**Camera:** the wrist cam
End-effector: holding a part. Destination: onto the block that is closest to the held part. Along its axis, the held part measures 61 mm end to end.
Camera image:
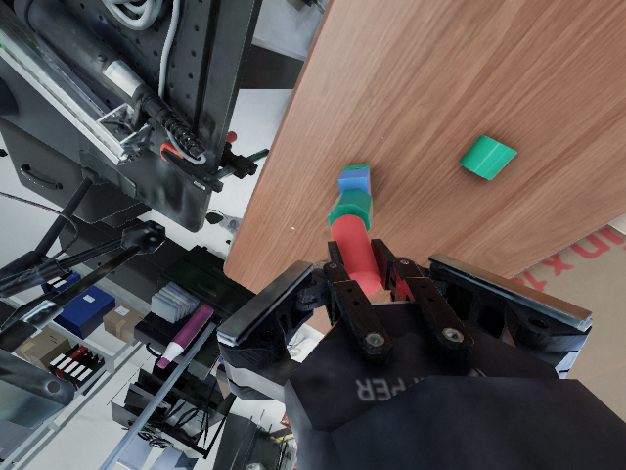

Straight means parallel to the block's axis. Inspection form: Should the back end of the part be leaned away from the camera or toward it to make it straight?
The back end should be leaned 7° toward the camera.
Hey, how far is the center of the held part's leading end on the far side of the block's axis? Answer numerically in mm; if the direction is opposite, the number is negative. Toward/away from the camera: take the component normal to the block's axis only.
-0.1
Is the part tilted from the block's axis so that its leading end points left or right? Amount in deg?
Left, 18°
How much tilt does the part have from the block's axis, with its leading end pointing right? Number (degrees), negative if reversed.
-18
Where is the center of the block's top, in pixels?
[348, 223]
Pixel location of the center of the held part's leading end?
[347, 227]
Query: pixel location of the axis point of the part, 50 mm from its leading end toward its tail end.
[357, 273]
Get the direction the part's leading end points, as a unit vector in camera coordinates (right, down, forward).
[-0.03, -0.67, 0.74]
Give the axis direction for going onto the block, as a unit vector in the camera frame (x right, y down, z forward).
[0.27, -0.52, 0.81]
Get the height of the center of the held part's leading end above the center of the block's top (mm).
9.1 mm
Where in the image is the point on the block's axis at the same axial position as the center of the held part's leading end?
[347, 227]
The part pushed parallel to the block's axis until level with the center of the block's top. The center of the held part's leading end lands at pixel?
[348, 223]
